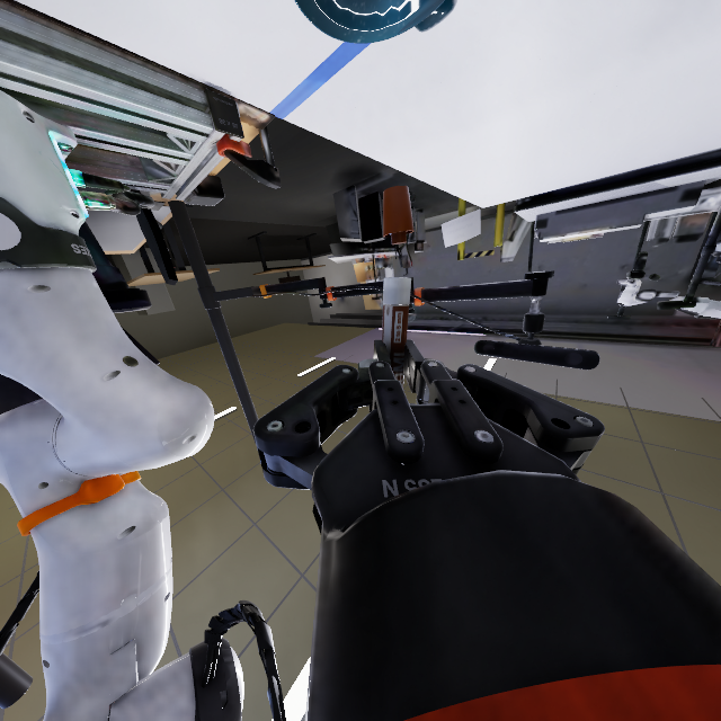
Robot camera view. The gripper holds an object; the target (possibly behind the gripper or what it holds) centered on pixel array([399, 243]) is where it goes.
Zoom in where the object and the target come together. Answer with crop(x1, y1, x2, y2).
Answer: crop(310, 230, 430, 350)
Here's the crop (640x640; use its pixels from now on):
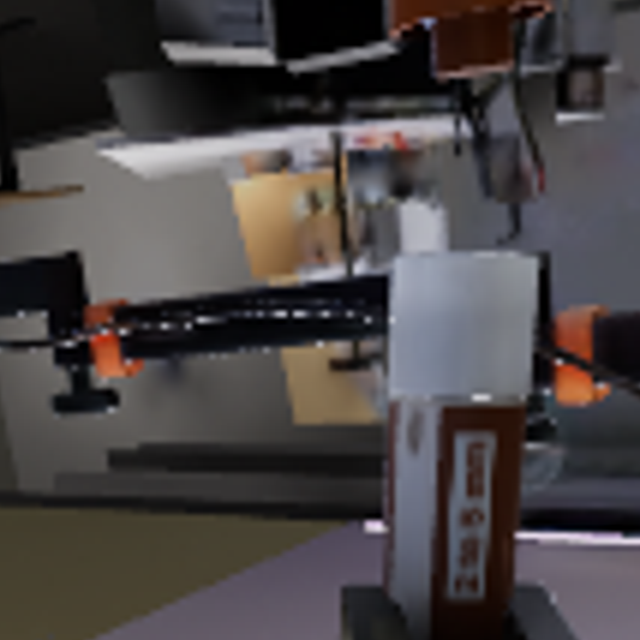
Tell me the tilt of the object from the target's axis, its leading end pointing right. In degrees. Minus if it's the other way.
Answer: 8
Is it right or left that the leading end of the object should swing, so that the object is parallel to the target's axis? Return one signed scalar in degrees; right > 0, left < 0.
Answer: -8
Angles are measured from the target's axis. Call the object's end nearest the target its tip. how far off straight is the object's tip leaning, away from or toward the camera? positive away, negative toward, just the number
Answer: +4°
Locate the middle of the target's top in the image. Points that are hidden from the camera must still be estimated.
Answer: (474, 71)
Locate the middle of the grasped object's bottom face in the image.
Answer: (465, 255)
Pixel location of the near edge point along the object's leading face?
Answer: (465, 252)
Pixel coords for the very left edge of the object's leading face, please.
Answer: (393, 255)
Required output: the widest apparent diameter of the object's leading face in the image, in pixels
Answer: 146 px
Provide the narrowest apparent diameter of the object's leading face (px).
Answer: 6 px
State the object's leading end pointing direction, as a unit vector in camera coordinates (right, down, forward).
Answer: [0.01, -0.95, -0.30]
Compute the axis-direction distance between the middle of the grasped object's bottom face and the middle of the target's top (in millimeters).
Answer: 20.1 mm
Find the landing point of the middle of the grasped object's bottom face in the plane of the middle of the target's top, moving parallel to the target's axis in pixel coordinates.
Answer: (452, 75)
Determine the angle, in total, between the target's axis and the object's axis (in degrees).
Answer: 9°
